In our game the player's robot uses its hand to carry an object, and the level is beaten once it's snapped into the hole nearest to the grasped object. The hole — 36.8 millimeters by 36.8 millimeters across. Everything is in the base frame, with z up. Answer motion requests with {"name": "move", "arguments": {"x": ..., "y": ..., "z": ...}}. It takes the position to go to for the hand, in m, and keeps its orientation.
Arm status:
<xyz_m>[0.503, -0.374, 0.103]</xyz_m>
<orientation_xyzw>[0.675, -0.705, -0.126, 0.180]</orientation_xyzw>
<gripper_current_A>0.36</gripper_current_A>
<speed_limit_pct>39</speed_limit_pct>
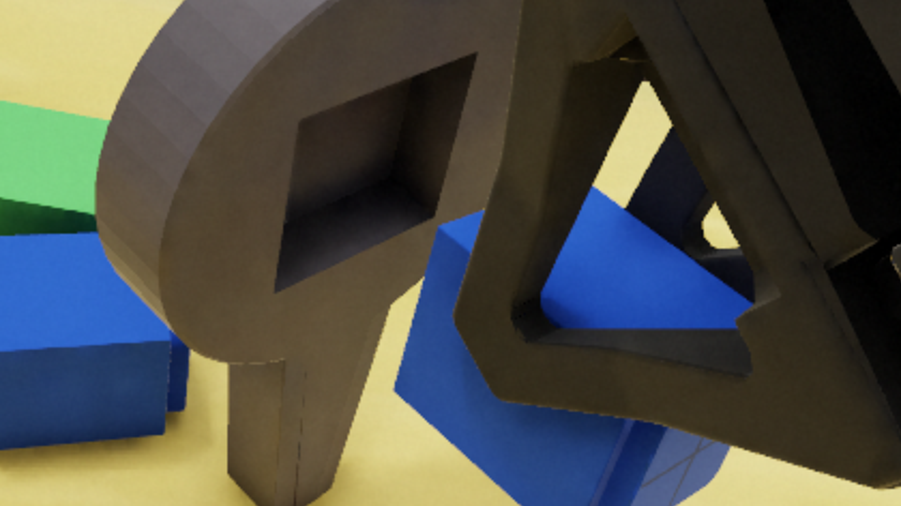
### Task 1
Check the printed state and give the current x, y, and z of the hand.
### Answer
[0.503, -0.374, 0.103]

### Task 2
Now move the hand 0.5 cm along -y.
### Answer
{"name": "move", "arguments": {"x": 0.503, "y": -0.379, "z": 0.103}}
